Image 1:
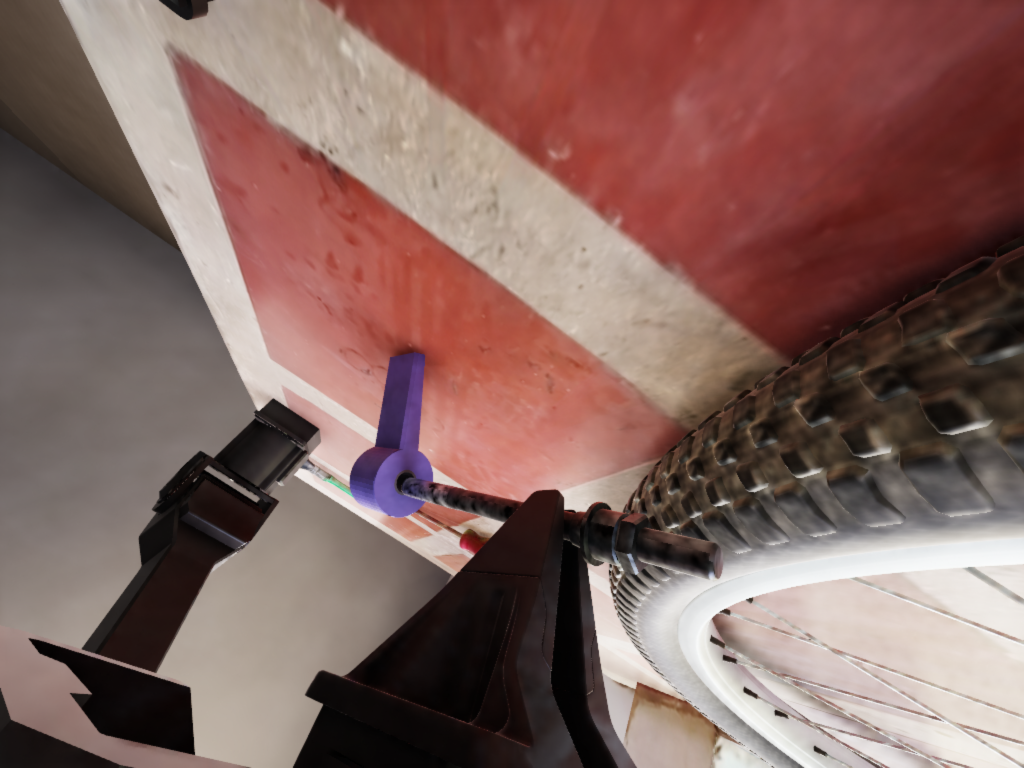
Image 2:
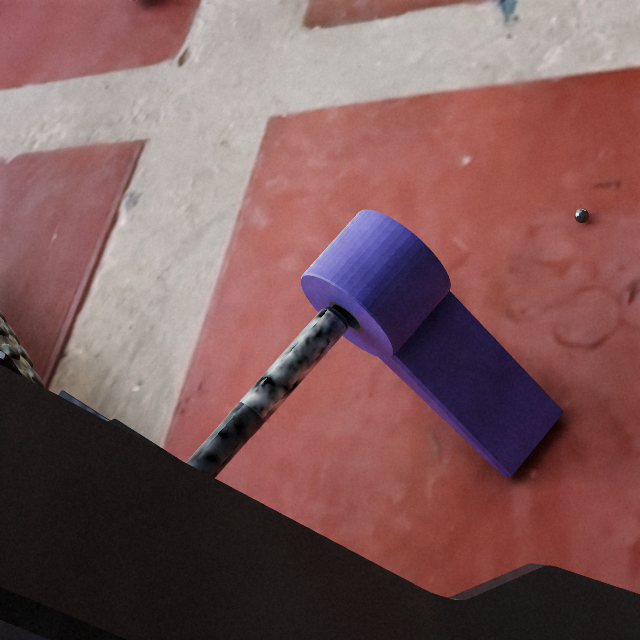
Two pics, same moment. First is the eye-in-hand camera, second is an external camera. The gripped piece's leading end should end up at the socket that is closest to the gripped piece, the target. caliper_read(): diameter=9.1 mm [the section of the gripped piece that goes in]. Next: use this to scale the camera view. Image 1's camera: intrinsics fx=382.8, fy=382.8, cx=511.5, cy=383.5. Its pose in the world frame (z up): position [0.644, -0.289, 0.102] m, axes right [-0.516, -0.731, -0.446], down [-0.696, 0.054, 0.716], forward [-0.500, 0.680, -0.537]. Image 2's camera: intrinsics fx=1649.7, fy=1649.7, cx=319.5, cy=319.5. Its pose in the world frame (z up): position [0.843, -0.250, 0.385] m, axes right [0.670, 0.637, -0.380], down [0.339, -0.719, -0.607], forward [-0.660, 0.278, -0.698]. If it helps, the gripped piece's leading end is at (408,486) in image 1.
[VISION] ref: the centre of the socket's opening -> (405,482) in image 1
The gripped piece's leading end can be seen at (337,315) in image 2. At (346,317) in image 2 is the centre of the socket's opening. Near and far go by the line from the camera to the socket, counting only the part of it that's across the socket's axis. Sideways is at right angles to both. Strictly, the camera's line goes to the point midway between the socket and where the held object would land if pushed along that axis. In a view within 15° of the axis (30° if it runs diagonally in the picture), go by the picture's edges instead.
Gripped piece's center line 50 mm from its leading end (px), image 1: (473,502)
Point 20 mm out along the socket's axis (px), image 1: (428,487)
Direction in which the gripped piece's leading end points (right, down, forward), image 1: [-0.73, 0.05, 0.69]
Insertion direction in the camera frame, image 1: [-0.73, 0.05, 0.68]
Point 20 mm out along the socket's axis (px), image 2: (300,368)
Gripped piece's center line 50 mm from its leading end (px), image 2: (221,446)
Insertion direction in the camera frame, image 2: [0.64, -0.72, 0.28]
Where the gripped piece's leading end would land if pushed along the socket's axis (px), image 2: (340,312)
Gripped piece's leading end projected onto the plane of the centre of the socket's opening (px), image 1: (407,486)

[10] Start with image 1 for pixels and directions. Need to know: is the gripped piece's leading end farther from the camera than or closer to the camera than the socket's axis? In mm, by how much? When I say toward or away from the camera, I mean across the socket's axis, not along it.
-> Farther, 1.5 mm

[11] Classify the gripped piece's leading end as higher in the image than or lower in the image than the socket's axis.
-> Lower

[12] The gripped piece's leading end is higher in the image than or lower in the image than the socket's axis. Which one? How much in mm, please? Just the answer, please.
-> Lower, 1.6 mm

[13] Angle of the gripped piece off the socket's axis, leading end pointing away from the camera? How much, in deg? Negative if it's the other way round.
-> 0

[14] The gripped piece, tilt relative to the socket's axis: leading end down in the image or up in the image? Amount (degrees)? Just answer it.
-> 0 degrees

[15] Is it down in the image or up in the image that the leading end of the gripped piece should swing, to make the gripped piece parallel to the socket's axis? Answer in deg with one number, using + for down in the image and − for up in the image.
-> 0
